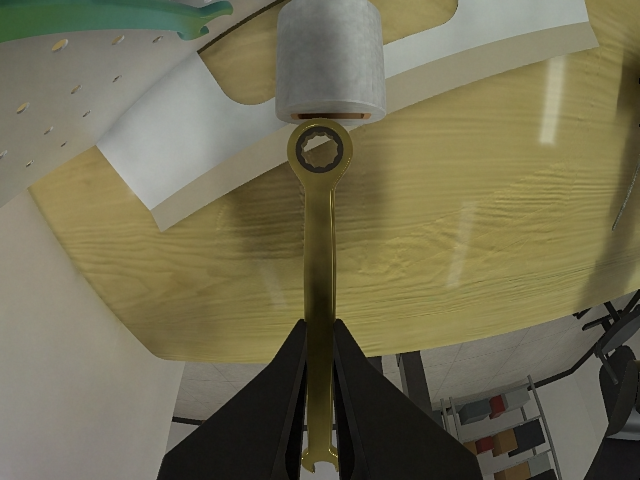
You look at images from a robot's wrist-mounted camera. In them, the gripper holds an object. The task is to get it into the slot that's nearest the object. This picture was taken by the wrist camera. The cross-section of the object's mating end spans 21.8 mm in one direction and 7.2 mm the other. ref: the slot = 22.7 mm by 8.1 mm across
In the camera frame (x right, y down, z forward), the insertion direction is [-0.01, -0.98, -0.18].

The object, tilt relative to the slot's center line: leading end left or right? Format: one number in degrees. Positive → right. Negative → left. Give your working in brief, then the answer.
Leading end at (320, 119)
50 mm back along its center line: (319, 266)
If it were straight, that would be at (321, 265)
The difference has a component of 1.4 px left
At about 2.9 px/mm, that's 1.4 / 2.9 = 0.5 mm
Its rear end leans asin(0.5 / 50) = 1° that way, so its leading end points right
So: +1
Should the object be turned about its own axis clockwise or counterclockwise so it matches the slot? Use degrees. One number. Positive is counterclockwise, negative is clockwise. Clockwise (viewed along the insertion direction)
-2
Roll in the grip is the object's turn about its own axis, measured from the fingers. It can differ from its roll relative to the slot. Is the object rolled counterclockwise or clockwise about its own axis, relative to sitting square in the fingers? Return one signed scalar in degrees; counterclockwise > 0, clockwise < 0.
+4
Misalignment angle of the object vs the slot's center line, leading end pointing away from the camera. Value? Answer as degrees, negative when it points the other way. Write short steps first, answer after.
Leading end at (320, 119)
50 mm back along its center line: (319, 266)
If it were straight, that would be at (321, 265)
The difference has a component of 0.9 px towards the camera
At about 0.78 px/mm, that's 0.9 / 0.78 = 1.2 mm
Its rear end leans asin(1.2 / 50) = 1° that way, so its leading end points away from the camera
So: +1
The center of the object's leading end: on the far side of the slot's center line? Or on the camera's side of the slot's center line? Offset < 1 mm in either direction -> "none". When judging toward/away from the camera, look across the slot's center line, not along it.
Camera's side
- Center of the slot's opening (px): (330, 116)
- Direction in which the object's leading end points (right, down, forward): [0.00, -0.99, -0.16]
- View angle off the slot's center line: 76°
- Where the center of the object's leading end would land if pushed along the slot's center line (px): (320, 114)
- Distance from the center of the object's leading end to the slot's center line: 4.4 mm
